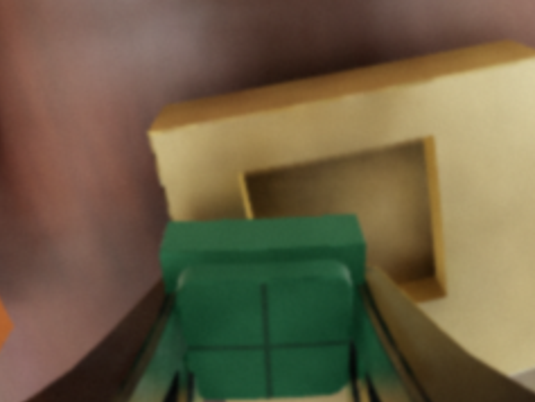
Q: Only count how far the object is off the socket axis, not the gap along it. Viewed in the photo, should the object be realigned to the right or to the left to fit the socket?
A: Right

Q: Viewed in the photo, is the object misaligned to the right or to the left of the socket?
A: Left

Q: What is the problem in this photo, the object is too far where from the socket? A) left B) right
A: A

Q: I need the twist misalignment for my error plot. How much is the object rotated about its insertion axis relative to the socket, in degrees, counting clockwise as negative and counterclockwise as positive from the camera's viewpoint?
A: -8.4°

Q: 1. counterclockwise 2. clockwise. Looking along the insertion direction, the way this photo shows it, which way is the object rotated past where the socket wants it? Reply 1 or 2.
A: 2

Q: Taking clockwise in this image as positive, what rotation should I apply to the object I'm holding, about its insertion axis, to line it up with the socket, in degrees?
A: -8.4°

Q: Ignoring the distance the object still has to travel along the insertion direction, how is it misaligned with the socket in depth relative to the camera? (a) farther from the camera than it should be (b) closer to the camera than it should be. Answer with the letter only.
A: a

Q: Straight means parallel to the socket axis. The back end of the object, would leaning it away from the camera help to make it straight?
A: No

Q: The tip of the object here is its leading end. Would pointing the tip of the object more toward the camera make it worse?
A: Yes

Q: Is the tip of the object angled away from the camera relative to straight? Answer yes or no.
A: no
